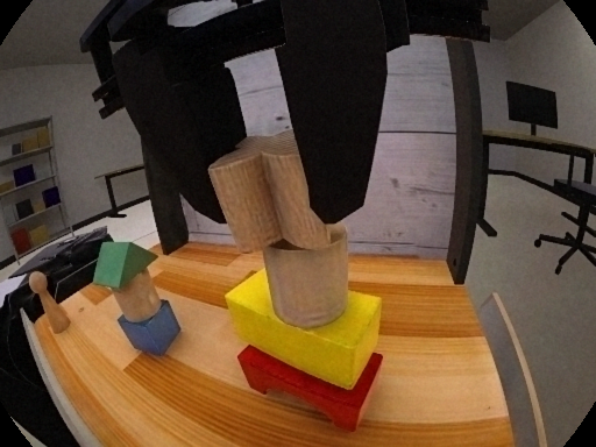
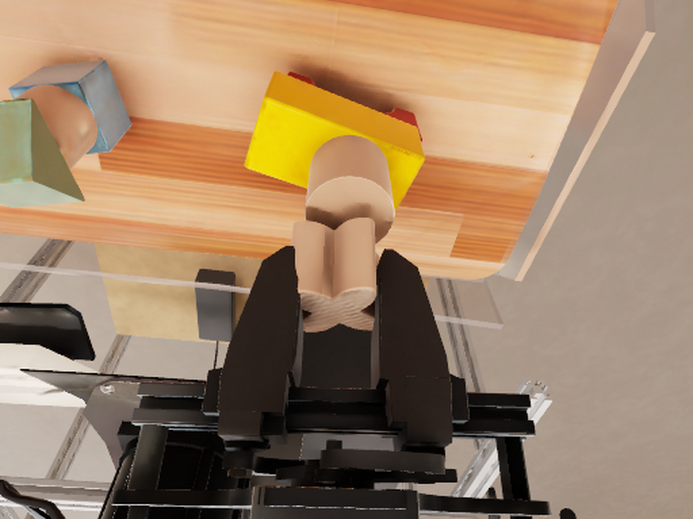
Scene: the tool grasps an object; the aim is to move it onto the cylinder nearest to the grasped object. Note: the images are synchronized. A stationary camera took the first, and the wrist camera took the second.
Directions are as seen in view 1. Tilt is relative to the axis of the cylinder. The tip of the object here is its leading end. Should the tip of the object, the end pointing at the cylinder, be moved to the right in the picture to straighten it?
No

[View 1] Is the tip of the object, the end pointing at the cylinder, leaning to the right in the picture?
Yes

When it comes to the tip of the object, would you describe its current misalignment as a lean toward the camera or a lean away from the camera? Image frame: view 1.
Away

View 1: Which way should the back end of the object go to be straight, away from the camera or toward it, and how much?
Away from the camera, 15 degrees.

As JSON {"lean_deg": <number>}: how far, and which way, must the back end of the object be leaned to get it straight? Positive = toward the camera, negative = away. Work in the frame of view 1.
{"lean_deg": -15}

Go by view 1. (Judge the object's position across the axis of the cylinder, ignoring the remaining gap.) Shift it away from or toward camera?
Away

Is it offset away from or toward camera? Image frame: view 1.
Toward

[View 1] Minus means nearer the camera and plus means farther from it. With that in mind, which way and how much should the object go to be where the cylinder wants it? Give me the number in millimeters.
+5.9 mm

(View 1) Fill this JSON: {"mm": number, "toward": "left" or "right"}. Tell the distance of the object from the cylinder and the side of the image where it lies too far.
{"mm": 5.2, "toward": "left"}

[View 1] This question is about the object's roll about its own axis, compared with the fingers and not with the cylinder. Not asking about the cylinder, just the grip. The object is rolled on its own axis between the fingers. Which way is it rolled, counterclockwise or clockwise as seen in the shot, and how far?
Counterclockwise, 10°
